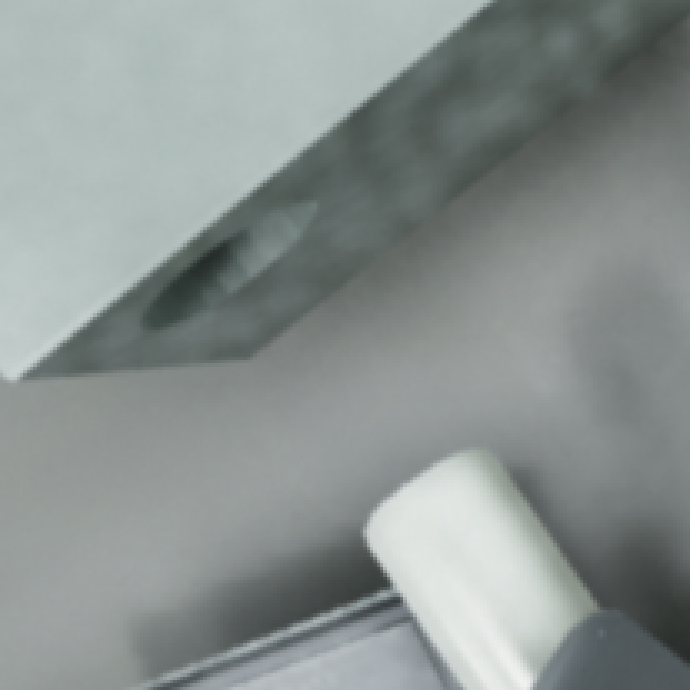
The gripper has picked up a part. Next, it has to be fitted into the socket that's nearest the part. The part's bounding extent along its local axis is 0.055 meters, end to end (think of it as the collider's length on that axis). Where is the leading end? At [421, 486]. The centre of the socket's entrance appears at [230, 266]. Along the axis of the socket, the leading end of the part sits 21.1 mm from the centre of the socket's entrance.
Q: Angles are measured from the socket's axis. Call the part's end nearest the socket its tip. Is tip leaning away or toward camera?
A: away
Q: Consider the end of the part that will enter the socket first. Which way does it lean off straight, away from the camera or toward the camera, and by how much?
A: Away from the camera, 8°
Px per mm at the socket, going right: 14.0
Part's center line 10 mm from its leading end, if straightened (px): [503, 596]
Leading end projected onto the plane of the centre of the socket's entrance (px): [248, 253]
